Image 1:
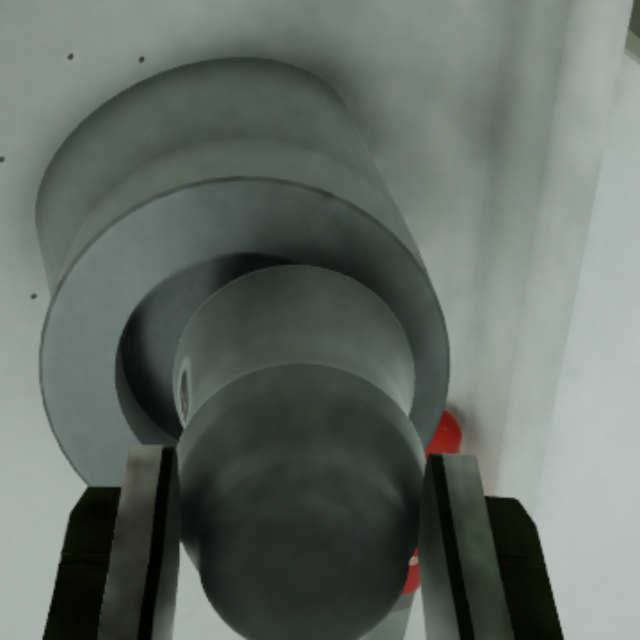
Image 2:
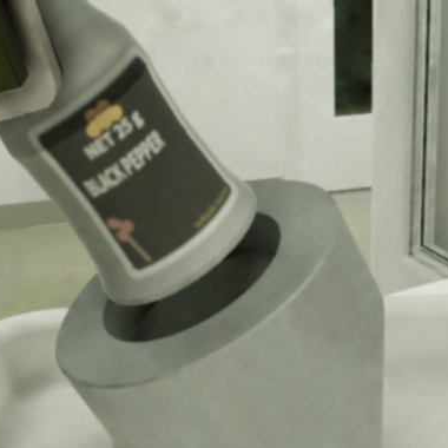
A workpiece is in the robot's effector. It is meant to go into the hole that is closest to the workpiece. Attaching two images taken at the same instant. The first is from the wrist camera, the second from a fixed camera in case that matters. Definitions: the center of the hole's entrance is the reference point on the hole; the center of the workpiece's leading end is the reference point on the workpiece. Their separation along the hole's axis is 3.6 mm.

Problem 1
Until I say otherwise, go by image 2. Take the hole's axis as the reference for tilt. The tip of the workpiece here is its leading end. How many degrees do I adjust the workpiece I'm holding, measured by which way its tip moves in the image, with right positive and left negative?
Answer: -4°
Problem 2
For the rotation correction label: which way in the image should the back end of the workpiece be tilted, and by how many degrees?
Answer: Right, 4°
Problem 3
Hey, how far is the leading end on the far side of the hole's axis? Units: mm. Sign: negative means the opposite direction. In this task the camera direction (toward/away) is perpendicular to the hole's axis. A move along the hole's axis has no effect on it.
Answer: 9
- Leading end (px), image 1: [293, 378]
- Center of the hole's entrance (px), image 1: [245, 375]
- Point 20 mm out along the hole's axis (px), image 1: [246, 424]
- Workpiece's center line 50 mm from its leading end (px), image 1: [300, 502]
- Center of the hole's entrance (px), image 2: [188, 273]
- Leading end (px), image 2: [181, 245]
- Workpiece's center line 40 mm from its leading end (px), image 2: [87, 115]
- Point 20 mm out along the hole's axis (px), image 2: [147, 207]
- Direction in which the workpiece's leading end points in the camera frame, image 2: [0.55, 0.72, 0.42]
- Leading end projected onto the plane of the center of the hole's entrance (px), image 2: [188, 256]
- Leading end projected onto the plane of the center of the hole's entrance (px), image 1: [292, 370]
